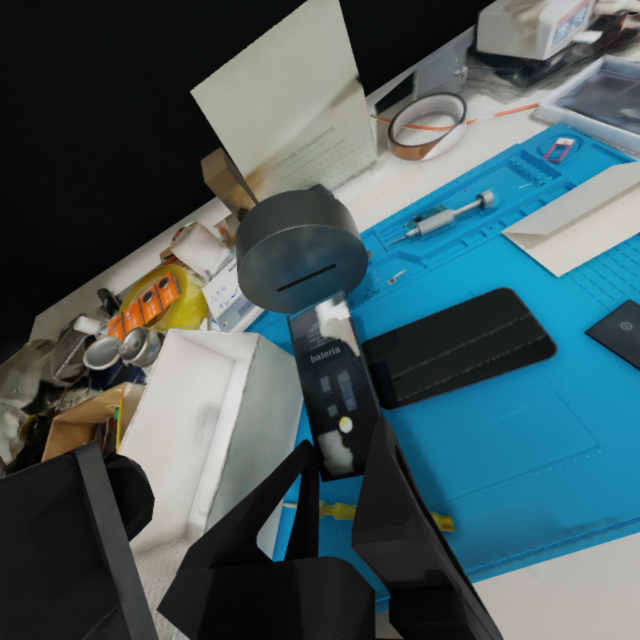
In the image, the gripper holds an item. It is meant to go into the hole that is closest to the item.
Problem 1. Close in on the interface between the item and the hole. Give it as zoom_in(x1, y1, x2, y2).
zoom_in(150, 170, 460, 480)
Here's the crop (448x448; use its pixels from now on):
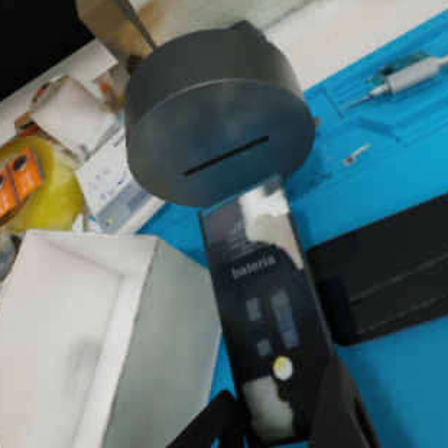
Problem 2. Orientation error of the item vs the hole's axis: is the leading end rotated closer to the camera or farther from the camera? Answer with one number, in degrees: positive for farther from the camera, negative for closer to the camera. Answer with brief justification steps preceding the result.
Leading end at (236, 193)
50 mm back along its center line: (262, 292)
If it were straight, that would be at (258, 289)
The difference has a component of 5.5 px farther from the camera
At about 0.76 px/mm, that's 5.5 / 0.76 = 7.2 mm
Its back end leans asin(7.2 / 50) = 8° that way, so its leading end points closer to the camera
=> -8
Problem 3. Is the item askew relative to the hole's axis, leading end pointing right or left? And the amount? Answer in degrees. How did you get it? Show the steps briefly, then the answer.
Leading end at (236, 193)
50 mm back along its center line: (262, 292)
If it were straight, that would be at (258, 289)
The difference has a component of 2.9 px right
At about 2.31 px/mm, that's 2.9 / 2.31 = 1.3 mm
Its back end leans asin(1.3 / 50) = 1° that way, so its leading end points left
=> left, 1 degree
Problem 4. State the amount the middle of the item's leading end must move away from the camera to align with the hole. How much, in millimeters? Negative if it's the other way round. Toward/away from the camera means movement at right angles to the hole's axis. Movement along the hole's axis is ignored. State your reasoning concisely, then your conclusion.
Leading end at (236, 193), hole at (224, 156)
Gap along the axis ≈ 20.1 mm
Pushed straight in, it lands at (228, 161)
Its miss has a component of 5.9 px farther from the camera
Scale that way ≈ 1.24 px/mm
Offset = 5.9 / 1.24 = 4.8 mm
=> -4.8
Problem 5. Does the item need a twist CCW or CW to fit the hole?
It needs a 9° twist CW.
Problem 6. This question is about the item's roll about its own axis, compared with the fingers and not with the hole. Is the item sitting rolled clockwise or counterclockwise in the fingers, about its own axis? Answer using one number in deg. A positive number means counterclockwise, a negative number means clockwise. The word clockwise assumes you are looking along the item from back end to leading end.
0
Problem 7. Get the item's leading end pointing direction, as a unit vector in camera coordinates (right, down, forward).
[-0.24, -0.90, 0.37]
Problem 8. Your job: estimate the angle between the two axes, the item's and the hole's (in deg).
9 degrees
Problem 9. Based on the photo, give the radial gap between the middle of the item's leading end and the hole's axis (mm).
5.0 mm
